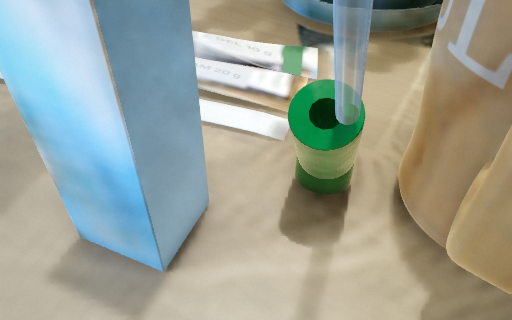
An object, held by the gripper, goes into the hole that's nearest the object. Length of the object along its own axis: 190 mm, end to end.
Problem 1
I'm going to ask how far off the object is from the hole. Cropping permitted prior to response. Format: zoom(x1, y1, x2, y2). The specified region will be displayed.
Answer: zoom(240, 50, 380, 190)
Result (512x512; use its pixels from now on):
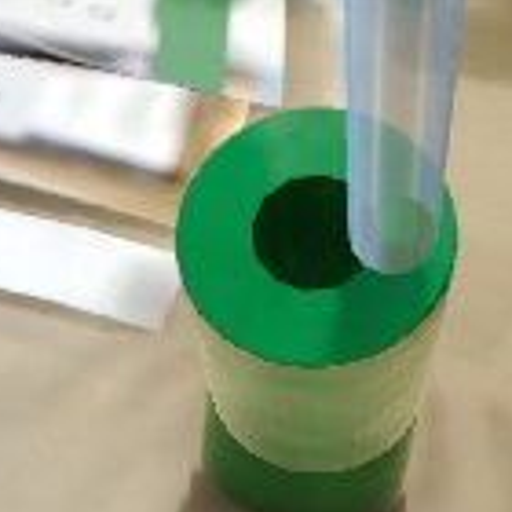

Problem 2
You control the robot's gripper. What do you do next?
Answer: Shift the object 7.2 mm left and 1.6 mm away from the camera. Then slide it straight in.
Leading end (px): (392, 233)
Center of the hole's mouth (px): (314, 232)
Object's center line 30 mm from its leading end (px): (400, 71)
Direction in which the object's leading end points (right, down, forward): [0.19, 0.29, 0.94]
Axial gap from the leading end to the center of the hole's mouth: 3.9 mm
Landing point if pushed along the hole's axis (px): (391, 249)
